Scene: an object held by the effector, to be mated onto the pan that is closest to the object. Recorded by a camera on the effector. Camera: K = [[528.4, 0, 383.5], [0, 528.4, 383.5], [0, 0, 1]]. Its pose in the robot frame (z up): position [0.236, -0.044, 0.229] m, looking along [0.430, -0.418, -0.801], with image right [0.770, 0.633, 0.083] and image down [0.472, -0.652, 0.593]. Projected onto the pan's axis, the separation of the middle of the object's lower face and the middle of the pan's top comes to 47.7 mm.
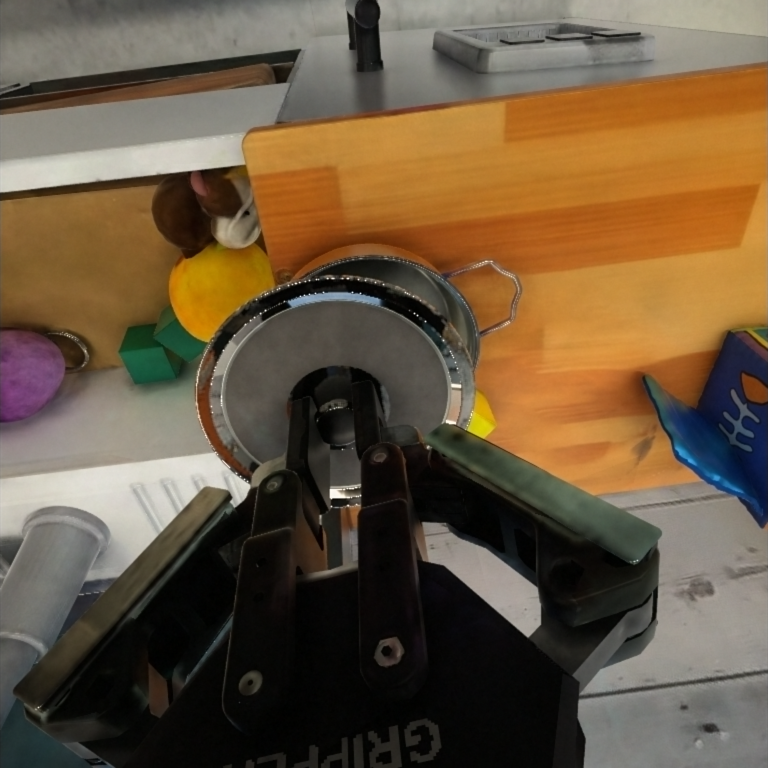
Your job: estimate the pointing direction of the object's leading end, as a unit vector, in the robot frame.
[0.04, -0.06, -1.00]
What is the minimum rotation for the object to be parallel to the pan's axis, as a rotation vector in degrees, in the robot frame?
[3, 2, 0]
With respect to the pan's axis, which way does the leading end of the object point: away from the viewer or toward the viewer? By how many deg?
away, 4°
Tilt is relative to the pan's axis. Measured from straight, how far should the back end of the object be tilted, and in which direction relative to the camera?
4°, away from the camera
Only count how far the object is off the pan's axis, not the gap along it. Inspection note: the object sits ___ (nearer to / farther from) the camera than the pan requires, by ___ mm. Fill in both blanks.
Nearer to, 14.2 mm
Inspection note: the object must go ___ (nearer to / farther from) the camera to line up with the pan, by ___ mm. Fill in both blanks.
Farther from, 14.2 mm
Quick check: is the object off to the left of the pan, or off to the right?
It's off to the left.
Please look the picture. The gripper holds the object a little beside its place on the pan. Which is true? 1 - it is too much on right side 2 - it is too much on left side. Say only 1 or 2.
2
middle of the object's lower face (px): [338, 404]
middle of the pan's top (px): [371, 360]
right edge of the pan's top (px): [480, 352]
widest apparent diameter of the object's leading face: 277 px
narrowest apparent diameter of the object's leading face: 228 px
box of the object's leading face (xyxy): [197, 274, 473, 502]
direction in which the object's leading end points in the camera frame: [-0.09, -0.54, 0.84]
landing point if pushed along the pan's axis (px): [337, 335]
